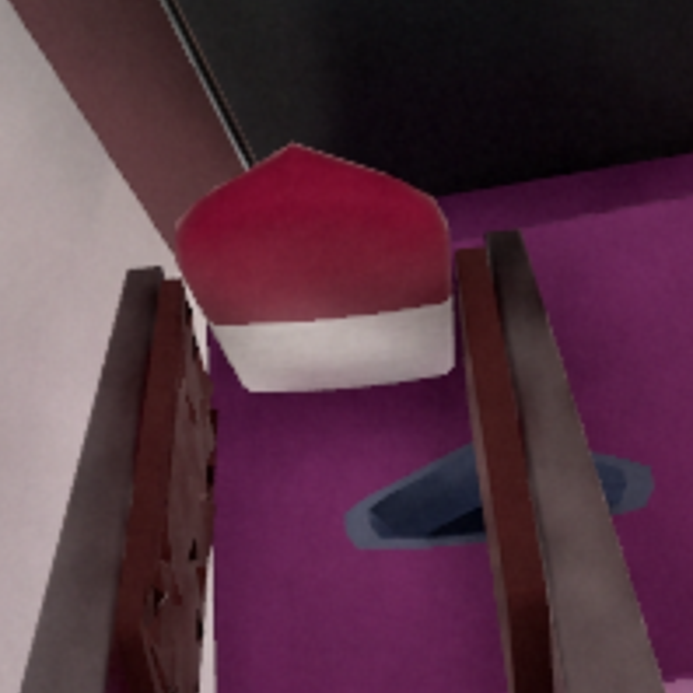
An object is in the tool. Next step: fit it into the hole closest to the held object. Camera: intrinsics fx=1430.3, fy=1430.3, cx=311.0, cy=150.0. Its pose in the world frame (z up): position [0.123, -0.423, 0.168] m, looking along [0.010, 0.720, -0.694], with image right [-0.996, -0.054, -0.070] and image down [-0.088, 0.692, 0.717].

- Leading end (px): [347, 367]
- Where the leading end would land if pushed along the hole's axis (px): [362, 383]
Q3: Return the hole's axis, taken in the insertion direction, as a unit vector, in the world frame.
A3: [-0.35, 0.90, -0.27]
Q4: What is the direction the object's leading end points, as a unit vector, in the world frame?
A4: [-0.14, 0.94, -0.31]
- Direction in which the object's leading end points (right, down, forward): [0.11, 0.44, 0.89]
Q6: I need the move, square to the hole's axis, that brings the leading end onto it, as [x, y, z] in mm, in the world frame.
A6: [-14.9, -1.8, 13.2]
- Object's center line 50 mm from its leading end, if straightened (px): [172, 172]
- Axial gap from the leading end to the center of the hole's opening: 5.7 mm
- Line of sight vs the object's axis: 18.1°
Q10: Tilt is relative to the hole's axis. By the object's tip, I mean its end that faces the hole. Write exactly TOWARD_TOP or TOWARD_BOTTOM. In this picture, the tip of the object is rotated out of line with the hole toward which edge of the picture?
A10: TOWARD_TOP
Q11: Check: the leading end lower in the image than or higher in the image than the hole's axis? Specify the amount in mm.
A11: Higher, 13.5 mm
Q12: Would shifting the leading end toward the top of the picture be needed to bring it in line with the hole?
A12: No
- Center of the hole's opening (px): [492, 486]
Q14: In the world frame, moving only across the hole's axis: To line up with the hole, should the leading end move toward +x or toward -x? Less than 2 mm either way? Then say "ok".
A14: -x
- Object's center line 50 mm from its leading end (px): [296, 185]
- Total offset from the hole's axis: 20.0 mm
